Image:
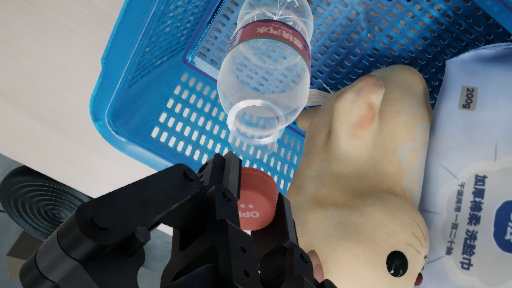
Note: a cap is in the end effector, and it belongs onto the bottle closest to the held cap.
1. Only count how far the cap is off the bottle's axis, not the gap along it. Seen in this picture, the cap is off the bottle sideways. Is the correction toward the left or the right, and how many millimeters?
Toward the left, 3.0 mm

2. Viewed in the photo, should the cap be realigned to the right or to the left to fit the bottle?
Left

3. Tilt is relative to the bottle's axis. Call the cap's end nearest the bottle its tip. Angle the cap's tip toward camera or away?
toward

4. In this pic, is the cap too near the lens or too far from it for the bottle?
Too far

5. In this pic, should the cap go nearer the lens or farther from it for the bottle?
Nearer

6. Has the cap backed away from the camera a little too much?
Yes
